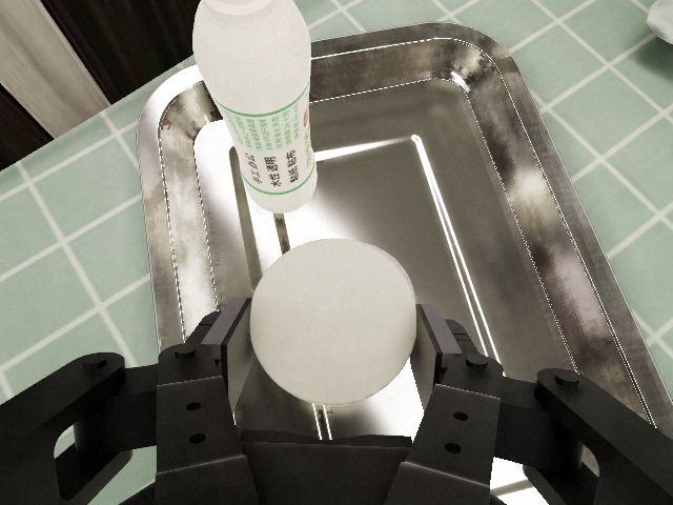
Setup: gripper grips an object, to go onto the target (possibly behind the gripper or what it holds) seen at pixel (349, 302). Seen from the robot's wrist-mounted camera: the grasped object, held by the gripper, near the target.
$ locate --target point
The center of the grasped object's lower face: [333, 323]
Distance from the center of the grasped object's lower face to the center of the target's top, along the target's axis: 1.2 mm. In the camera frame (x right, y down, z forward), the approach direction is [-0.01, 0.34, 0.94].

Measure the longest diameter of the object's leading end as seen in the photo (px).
158 px
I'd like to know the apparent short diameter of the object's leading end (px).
156 px
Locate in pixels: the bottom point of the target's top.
[350, 370]
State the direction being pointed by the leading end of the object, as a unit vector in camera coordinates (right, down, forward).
[0.00, 0.33, 0.94]
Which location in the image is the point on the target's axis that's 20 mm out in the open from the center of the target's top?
[352, 286]
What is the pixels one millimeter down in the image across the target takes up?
2.8
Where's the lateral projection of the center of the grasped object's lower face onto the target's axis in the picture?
[349, 301]
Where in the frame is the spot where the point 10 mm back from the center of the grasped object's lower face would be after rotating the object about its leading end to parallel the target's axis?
[333, 316]
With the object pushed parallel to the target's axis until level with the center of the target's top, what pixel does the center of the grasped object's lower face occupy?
[333, 324]
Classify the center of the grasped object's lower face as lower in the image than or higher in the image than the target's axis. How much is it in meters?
Lower, 0.008 m
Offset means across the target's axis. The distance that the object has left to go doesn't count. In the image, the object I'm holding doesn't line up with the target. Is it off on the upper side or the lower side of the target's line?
lower
